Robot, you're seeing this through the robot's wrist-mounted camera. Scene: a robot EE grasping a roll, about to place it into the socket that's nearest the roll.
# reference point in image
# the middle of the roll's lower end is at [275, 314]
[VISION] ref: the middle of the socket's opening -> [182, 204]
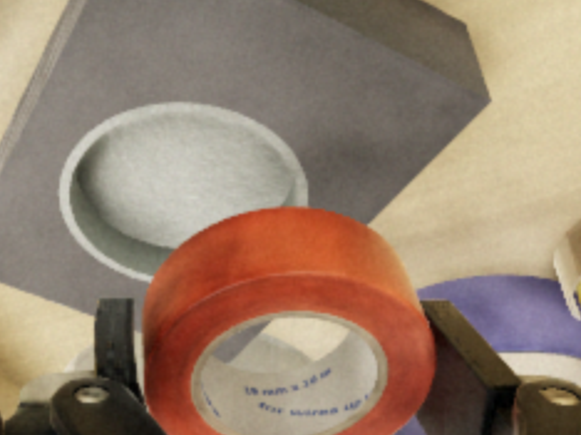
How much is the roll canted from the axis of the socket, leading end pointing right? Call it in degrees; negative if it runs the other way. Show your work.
Leading end at [275, 314]
10 mm back along its center line: [281, 350]
If it were straight, that would be at [276, 355]
The difference has a component of 4.5 px right
At about 5.27 px/mm, that's 4.5 / 5.27 = 0.9 mm
Its rear end leans asin(0.9 / 10) = 5° that way, so its leading end points left
Answer: -5
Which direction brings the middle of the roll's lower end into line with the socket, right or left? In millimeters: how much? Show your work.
Leading end at [275, 314], socket at [182, 204]
Gap along the axis ≈ 39.4 mm
Pushed straight in, it lands at [268, 182]
Its miss has a component of 86.5 px right
Scale that way ≈ 4.28 px/mm
Offset = 86.5 / 4.28 = 20.2 mm
Answer: 20.2 mm left
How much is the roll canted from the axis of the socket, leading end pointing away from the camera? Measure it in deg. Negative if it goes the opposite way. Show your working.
Leading end at [275, 314]
10 mm back along its center line: [281, 350]
If it were straight, that would be at [276, 355]
The difference has a component of 4.6 px toward the camera
At about 3.17 px/mm, that's 4.6 / 3.17 = 1.5 mm
Its rear end leans asin(1.5 / 10) = 9° that way, so its leading end points away from the camera
Answer: 9
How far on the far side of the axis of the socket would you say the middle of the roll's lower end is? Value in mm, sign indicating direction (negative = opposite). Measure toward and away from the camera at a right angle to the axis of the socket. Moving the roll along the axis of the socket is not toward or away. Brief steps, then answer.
Leading end at [275, 314], socket at [182, 204]
Gap along the axis ≈ 39.4 mm
Pushed straight in, it lands at [268, 182]
Its miss has a component of 21.1 px toward the camera
Scale that way ≈ 3.16 px/mm
Offset = 21.1 / 3.16 = 6.7 mm
Answer: -6.7
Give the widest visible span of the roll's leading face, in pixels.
270
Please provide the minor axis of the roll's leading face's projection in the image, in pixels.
197
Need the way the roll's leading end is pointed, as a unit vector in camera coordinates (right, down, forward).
[-0.01, -0.63, 0.78]
